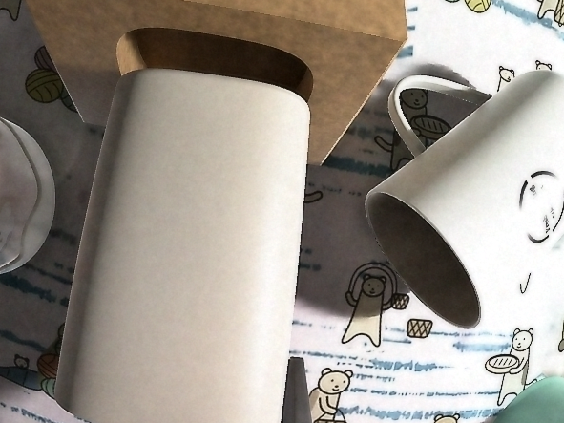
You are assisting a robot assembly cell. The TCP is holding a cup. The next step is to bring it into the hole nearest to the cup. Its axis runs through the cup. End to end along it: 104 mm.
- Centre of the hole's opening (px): (212, 91)
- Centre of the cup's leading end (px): (213, 109)
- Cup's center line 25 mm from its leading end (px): (202, 176)
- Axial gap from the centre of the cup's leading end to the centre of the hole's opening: 5 mm
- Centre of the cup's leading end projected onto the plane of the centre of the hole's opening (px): (215, 97)
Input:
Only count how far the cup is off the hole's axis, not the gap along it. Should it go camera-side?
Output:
Yes.
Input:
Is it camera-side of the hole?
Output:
No.
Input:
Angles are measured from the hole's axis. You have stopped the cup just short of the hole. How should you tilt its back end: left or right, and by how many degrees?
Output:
Left, 3°
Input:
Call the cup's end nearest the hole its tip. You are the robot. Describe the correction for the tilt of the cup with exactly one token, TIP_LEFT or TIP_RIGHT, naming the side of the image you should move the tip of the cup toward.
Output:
TIP_RIGHT
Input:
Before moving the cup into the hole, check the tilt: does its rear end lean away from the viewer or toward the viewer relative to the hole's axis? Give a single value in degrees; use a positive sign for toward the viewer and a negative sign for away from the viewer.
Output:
-7
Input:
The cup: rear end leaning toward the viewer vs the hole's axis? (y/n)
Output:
No
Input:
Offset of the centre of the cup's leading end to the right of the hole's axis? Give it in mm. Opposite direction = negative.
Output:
2
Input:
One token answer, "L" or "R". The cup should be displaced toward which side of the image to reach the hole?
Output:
L
